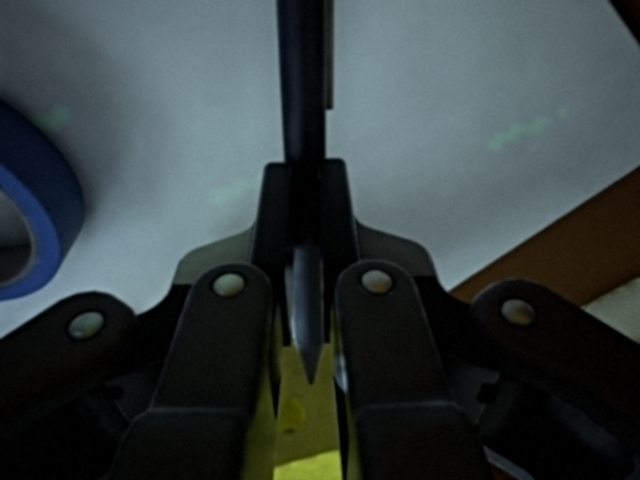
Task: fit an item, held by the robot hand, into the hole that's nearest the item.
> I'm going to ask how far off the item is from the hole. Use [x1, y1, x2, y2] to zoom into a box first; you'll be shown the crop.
[190, 270, 400, 480]
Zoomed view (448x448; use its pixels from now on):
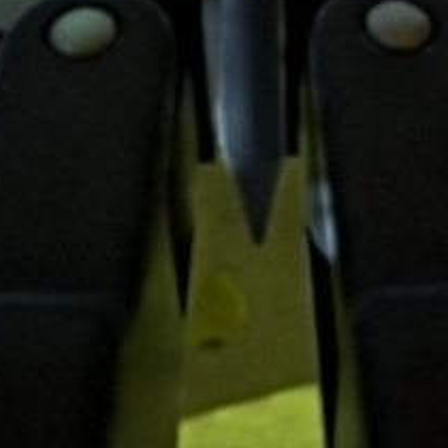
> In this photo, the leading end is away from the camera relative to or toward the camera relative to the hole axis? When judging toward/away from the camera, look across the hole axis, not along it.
Away
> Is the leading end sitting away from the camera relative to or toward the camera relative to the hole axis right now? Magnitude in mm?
1.1 mm away
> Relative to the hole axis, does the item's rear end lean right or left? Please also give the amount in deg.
1° right
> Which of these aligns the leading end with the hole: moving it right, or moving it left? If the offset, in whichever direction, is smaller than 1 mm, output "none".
Left
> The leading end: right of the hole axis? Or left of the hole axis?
Right
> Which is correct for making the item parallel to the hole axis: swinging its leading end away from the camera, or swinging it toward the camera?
Away
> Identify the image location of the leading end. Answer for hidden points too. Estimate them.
[258, 238]
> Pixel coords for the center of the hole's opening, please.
[206, 309]
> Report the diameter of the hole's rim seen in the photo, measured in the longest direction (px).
80
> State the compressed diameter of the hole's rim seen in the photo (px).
74
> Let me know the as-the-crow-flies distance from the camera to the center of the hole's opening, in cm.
15.8 cm
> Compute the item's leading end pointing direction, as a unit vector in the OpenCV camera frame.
[0.01, 0.87, 0.49]
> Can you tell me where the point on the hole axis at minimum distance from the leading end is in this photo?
[199, 251]
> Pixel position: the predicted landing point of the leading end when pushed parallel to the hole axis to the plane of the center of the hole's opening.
[260, 296]
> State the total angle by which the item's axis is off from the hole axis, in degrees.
14
